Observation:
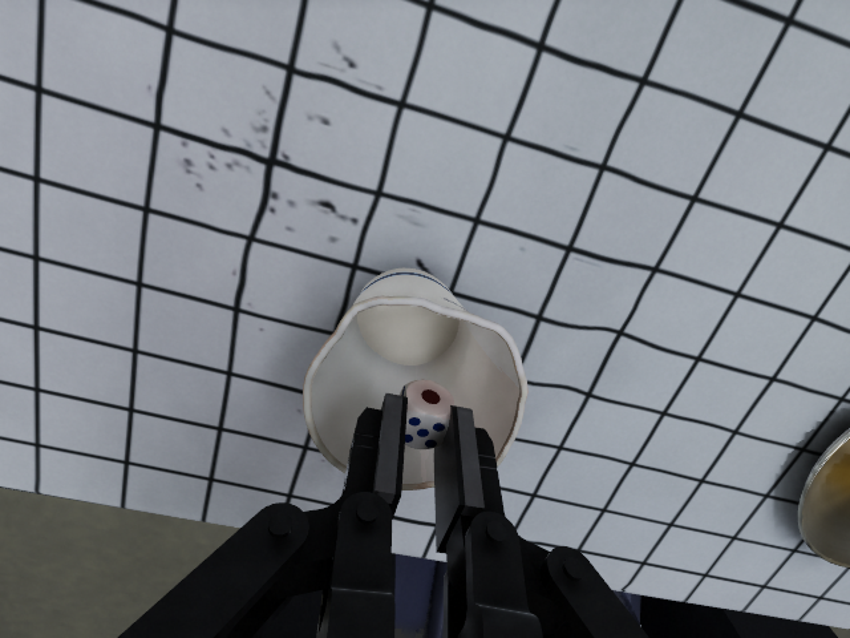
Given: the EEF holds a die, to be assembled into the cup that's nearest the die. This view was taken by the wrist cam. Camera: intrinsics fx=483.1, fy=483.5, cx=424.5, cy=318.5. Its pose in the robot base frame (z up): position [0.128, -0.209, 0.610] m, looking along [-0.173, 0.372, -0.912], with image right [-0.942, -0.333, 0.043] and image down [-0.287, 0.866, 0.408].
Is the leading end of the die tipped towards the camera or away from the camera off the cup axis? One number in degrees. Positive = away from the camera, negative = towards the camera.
-10
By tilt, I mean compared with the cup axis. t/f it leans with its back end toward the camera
false
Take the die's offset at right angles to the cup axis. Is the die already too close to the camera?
Yes
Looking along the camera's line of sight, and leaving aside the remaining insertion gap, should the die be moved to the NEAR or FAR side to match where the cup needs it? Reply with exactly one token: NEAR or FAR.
FAR
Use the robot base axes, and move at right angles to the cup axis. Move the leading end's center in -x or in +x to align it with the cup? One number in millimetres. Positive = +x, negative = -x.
-0.4
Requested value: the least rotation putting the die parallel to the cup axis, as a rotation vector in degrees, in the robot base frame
[11, 1, 0]
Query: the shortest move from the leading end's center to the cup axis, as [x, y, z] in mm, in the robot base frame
[-0.4, 4.2, 0.0]
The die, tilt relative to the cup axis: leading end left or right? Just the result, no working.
Right
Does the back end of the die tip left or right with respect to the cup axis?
Left
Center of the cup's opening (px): [420, 402]
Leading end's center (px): [423, 396]
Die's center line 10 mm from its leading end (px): [423, 418]
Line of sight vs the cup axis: 34 deg
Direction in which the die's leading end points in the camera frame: [0.01, -0.56, 0.83]
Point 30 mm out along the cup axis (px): [423, 462]
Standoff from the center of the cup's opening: 2.5 mm
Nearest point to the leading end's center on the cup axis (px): [420, 407]
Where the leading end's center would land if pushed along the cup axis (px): [423, 392]
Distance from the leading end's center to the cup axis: 4.2 mm
